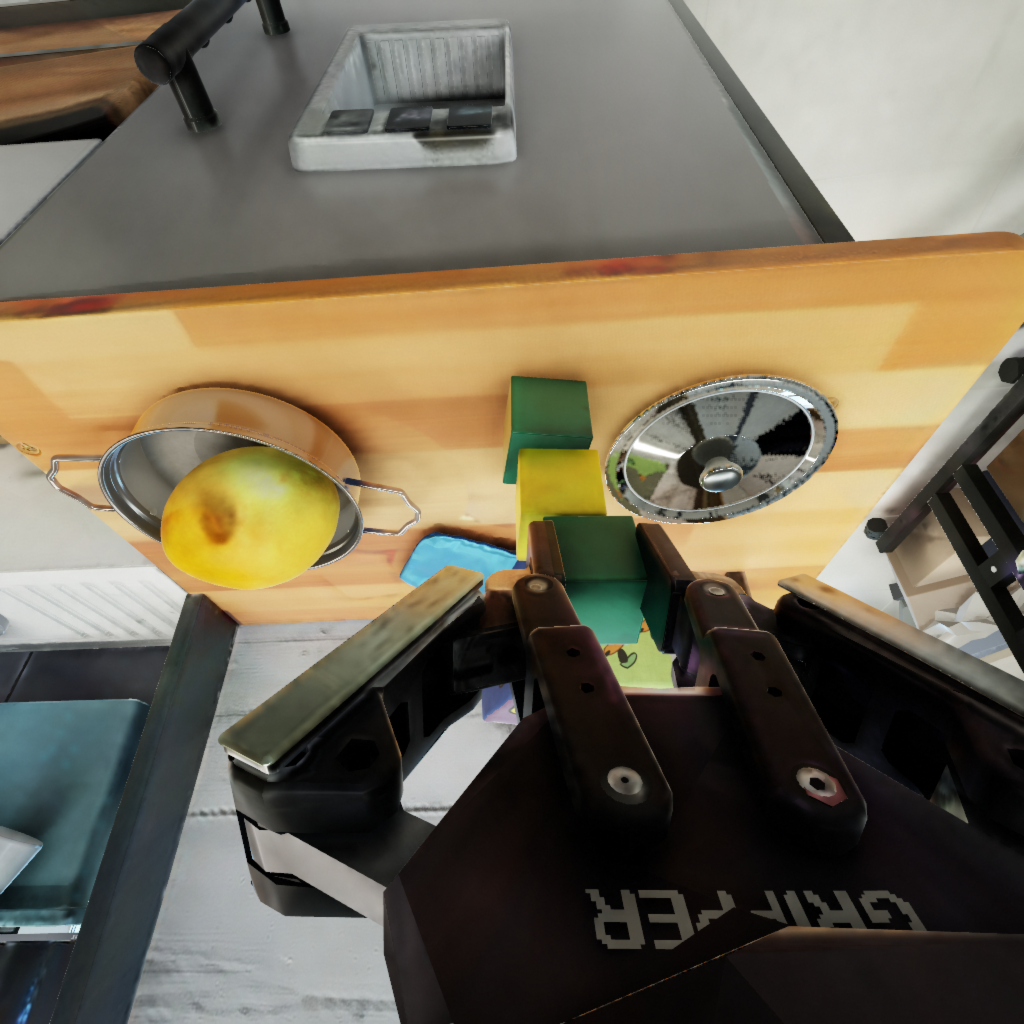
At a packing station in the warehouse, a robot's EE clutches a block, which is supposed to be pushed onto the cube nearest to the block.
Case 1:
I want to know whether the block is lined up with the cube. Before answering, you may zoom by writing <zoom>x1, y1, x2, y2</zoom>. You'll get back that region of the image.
<zoom>450, 400, 720, 670</zoom>
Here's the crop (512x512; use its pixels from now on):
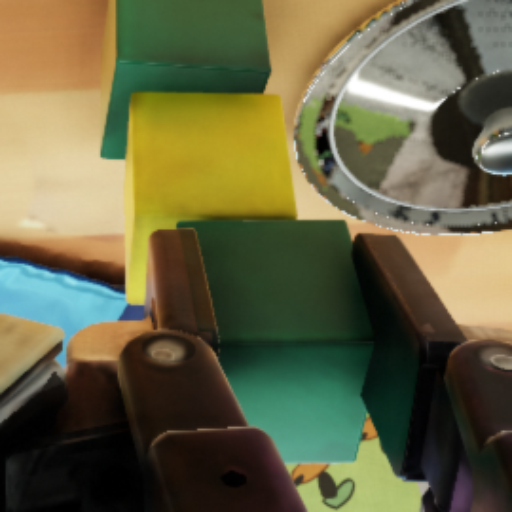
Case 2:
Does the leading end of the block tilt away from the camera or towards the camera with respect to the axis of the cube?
Away
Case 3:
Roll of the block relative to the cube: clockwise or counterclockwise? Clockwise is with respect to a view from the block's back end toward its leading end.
Counterclockwise
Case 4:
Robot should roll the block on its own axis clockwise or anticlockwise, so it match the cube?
clockwise
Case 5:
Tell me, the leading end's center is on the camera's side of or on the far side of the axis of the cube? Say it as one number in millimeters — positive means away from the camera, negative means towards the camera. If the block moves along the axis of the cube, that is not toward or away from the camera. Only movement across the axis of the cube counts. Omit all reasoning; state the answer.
-3.1
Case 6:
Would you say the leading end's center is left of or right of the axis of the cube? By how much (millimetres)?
Right, 8.0 mm
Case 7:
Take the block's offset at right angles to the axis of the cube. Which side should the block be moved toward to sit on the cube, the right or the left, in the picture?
left
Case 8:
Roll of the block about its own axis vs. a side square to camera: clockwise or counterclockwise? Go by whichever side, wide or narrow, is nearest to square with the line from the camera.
Clockwise
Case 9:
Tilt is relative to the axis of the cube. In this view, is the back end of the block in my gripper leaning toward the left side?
No
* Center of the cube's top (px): [207, 264]
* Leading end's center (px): [253, 281]
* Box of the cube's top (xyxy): [124, 213, 301, 308]
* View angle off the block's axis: 43°
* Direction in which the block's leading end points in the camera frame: [-0.03, -0.62, 0.78]
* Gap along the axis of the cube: 6.3 mm
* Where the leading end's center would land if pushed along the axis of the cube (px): [250, 251]
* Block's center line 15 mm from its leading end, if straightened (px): [261, 357]
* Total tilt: 16°
